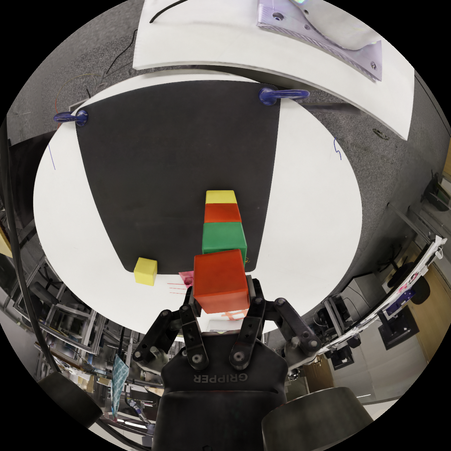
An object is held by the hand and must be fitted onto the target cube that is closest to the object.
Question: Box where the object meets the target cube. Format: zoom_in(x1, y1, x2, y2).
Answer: zoom_in(180, 220, 290, 330)
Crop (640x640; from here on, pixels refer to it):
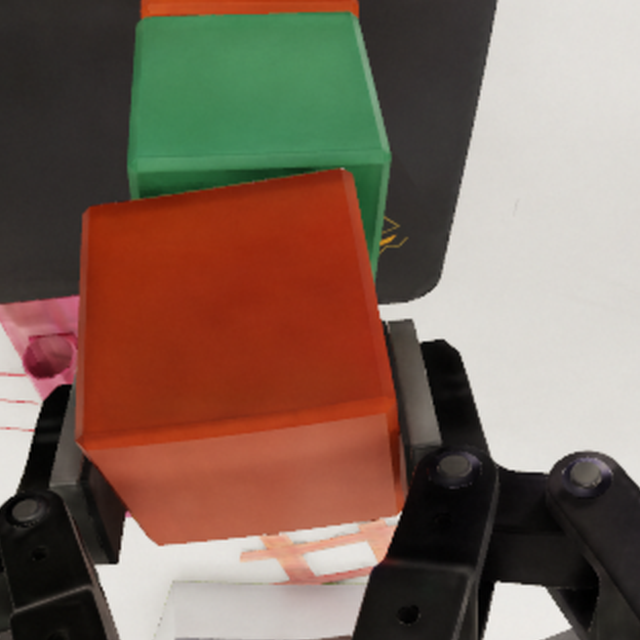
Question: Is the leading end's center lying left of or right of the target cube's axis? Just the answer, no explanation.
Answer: Left
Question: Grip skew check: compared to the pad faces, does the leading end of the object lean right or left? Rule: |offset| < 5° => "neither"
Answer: neither
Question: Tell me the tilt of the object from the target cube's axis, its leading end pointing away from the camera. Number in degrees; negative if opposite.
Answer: -5
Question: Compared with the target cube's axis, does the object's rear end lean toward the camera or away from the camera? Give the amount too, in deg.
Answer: Away, 5°
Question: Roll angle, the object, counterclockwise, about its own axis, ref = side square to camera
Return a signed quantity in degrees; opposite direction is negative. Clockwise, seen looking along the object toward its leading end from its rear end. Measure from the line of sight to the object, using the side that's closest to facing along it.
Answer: 7
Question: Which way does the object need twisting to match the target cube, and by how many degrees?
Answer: Clockwise, 10°
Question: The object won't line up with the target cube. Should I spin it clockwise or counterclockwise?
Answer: Spin it 10° clockwise.
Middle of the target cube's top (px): (260, 250)
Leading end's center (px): (236, 260)
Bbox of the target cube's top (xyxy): [130, 158, 390, 326]
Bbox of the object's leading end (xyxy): [82, 160, 367, 338]
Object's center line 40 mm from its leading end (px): (251, 440)
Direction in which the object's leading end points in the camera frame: [-0.08, -0.65, 0.75]
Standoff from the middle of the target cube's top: 2 mm
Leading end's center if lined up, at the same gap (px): (261, 259)
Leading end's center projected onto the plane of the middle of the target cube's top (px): (236, 251)
